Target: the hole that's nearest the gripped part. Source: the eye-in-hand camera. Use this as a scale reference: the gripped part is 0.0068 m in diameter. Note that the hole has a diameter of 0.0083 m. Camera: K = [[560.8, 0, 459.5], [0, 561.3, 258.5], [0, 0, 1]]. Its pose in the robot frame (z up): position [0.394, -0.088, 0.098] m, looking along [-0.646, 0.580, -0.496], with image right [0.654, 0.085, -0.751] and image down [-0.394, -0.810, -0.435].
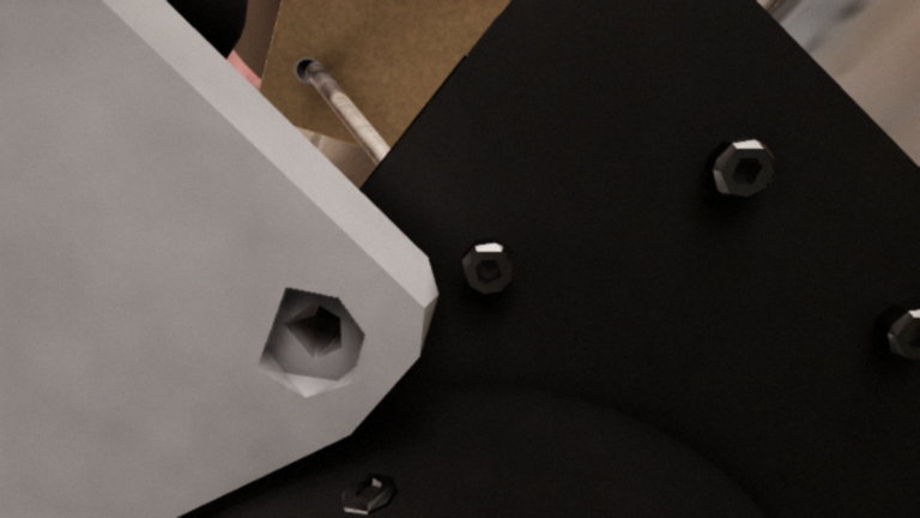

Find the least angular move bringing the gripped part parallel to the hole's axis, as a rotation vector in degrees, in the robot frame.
[-23, -9, -6]
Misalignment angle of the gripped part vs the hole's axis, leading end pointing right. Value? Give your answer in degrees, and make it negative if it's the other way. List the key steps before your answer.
Leading end at (314,71)
50 mm back along its center line: (376,148)
If it were straight, that would be at (307,130)
The difference has a component of 72.3 px right
At about 3.37 px/mm, that's 72.3 / 3.37 = 21.5 mm
Its tail end leans asin(21.5 / 50) = 25° that way, so its leading end points left
So: -25
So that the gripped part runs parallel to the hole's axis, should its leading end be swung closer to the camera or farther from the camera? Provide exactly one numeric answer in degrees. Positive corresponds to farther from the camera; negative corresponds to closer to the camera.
+5
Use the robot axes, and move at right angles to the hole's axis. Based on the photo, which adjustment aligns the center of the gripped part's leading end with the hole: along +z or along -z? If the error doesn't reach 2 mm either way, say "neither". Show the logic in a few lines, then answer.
Move right ≈ -2.1 mm, along [0.39, 0.15, -0.91]
Move farther from the camera ≈ 1.5 mm, along [-0.84, -0.34, -0.42]
z: -2.1 × -0.91 + 1.5 × -0.42 = 1.3 mm
So: neither
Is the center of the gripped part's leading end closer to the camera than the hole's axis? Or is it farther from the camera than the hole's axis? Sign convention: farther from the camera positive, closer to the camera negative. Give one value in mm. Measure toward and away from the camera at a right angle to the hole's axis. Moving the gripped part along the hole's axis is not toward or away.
-1.5
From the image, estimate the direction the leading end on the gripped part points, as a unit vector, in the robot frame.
[-0.43, 0.80, 0.43]
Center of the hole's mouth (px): (308,70)
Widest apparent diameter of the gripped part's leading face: 19 px
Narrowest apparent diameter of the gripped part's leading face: 16 px
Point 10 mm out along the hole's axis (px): (306,80)
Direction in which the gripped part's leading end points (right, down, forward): [-0.53, -0.66, 0.53]
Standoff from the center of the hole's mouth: 3.0 mm
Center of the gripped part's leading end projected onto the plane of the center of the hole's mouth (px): (314,68)
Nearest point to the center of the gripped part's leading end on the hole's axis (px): (307,73)
